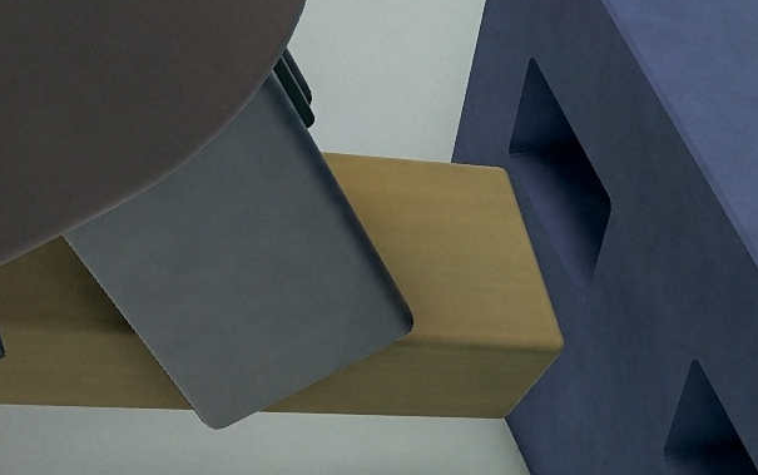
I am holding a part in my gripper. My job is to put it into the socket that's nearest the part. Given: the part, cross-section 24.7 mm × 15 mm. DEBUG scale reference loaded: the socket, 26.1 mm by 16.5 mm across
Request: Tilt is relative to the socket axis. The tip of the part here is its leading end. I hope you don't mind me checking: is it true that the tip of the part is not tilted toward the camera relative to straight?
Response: Yes
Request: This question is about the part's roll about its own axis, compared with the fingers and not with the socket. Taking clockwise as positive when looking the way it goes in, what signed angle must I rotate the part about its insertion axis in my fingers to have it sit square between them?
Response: -11°
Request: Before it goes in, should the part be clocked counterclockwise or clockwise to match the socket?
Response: counterclockwise
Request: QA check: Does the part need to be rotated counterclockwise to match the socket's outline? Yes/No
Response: Yes
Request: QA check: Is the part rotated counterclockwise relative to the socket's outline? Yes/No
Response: No
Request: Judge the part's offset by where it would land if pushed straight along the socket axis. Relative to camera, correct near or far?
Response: Far
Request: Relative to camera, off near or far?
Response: Near
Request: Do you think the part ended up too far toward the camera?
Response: Yes
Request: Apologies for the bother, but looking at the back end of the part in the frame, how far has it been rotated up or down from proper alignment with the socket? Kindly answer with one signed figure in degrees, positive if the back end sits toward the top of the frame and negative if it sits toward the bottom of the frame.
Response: +10°
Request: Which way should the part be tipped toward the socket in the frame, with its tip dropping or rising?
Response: rising
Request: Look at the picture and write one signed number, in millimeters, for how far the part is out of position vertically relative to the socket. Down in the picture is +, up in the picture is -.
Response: +12.2 mm
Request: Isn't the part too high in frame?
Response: No
